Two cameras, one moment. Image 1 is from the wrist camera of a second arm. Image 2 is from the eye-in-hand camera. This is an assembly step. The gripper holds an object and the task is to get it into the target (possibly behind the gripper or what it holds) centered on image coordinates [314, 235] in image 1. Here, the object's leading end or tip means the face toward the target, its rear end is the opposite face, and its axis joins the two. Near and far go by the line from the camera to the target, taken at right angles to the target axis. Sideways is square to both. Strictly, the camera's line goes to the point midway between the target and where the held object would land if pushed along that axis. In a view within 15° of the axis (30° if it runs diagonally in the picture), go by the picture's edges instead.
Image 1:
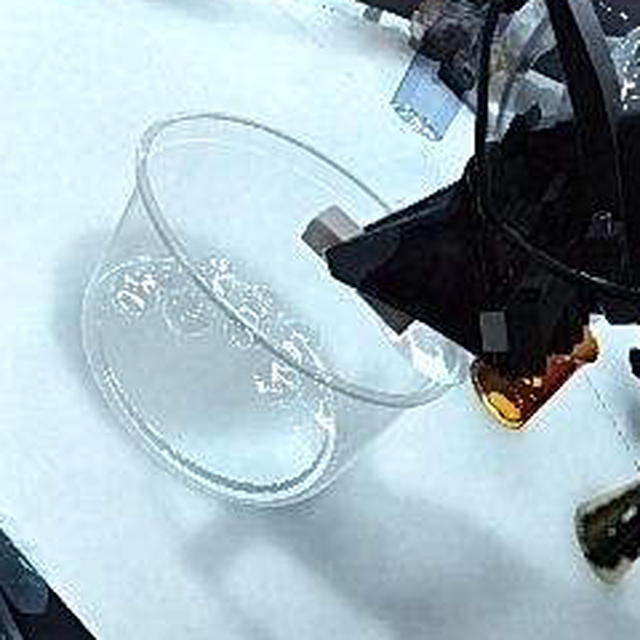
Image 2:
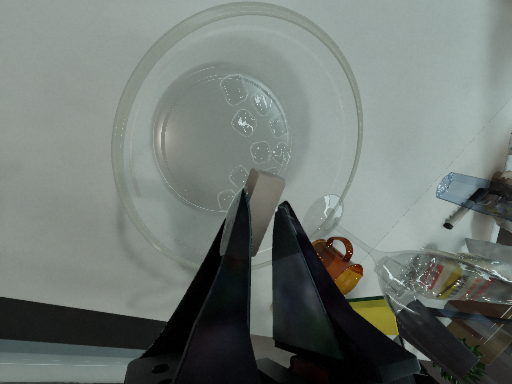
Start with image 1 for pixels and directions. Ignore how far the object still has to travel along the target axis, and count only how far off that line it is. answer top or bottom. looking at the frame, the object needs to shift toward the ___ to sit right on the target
top

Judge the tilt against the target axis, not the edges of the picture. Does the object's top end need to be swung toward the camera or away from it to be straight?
The top end needs to be swung away from the camera.

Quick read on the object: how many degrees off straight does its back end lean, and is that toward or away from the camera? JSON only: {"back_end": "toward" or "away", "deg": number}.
{"back_end": "toward", "deg": 4}

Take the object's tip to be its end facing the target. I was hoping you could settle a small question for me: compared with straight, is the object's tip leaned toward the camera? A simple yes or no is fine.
No
